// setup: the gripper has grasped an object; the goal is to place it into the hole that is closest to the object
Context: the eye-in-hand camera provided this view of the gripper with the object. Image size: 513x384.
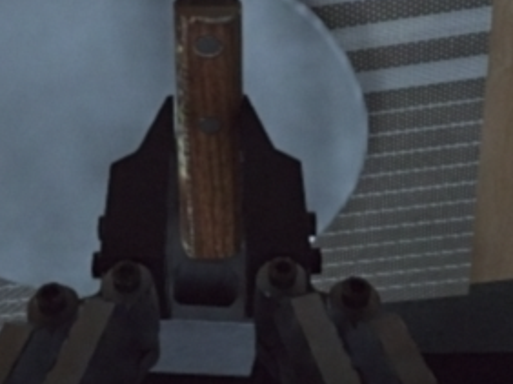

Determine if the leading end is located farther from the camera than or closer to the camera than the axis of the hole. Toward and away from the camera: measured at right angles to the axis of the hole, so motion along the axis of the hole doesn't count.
closer
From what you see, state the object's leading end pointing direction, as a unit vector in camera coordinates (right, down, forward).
[-0.02, 0.68, 0.73]
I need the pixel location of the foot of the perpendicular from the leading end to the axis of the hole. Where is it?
(213, 236)
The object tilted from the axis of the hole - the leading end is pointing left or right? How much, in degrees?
right, 6°
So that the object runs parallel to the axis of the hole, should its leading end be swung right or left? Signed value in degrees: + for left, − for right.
6
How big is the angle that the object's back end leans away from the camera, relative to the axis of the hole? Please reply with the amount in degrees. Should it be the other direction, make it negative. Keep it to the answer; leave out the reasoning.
-5
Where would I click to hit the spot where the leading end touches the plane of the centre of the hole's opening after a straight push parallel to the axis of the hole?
(203, 292)
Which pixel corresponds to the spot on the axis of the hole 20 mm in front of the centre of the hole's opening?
(210, 249)
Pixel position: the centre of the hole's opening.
(204, 284)
